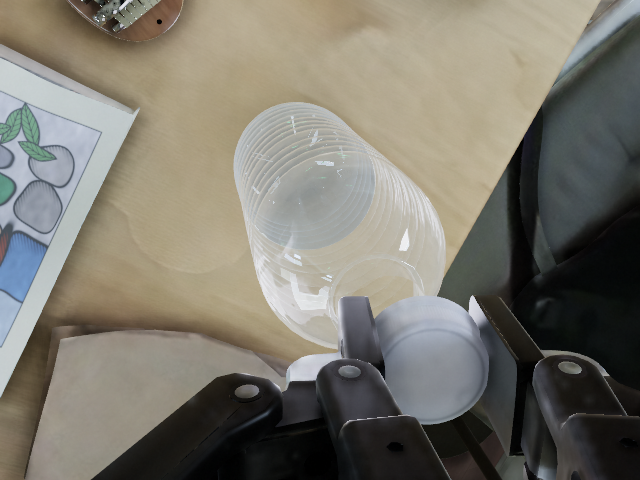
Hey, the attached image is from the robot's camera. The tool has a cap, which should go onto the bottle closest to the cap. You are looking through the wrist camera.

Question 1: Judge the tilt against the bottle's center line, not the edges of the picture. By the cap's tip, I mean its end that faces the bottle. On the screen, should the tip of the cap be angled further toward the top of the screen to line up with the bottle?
No
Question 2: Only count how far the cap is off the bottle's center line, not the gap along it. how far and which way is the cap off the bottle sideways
3.3 mm right
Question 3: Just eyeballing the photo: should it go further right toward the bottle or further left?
It should go further left.
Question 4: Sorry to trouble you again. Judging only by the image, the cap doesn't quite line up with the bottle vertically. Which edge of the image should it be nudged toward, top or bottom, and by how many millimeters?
Bottom, 0.6 mm
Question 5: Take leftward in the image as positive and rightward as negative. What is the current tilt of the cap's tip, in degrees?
-7.6°
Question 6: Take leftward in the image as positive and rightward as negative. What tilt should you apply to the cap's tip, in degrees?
7.6°
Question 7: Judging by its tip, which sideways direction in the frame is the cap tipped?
Right
